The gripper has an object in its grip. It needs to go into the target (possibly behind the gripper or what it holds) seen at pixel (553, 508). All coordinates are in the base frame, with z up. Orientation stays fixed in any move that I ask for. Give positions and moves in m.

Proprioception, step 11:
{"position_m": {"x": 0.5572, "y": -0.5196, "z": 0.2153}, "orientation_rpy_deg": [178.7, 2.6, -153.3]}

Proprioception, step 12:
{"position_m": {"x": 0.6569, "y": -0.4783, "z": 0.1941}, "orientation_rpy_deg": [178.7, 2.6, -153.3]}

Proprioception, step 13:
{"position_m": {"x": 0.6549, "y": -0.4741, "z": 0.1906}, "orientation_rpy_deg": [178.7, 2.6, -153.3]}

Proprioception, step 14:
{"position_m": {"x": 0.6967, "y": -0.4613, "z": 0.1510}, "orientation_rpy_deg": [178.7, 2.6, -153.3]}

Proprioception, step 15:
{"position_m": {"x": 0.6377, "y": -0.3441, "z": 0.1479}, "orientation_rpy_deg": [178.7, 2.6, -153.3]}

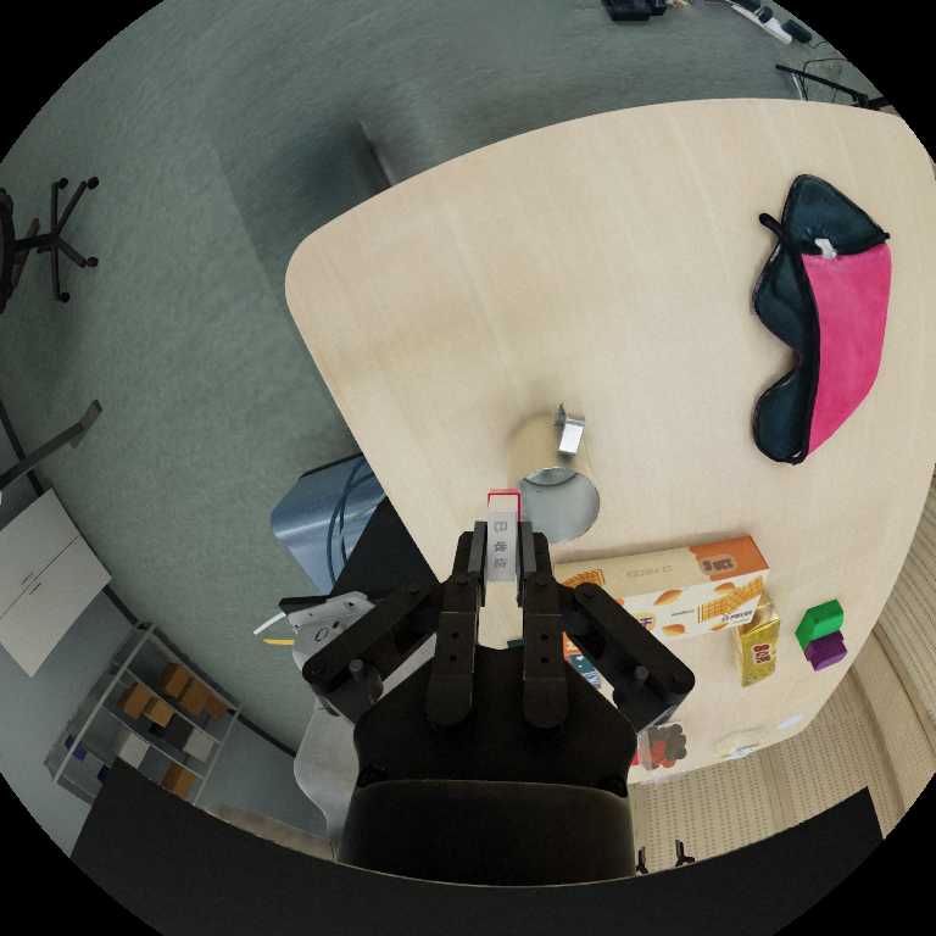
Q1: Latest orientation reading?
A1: [178.7, 2.6, -153.3]
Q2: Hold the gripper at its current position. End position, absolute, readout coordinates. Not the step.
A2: {"x": 0.6377, "y": -0.3441, "z": 0.1479}
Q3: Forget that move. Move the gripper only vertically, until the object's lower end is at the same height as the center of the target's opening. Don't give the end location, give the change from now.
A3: {"x": 0.0000, "y": 0.0000, "z": -0.0212}
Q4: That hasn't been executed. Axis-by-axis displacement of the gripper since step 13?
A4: {"x": -0.0172, "y": 0.1300, "z": -0.0427}
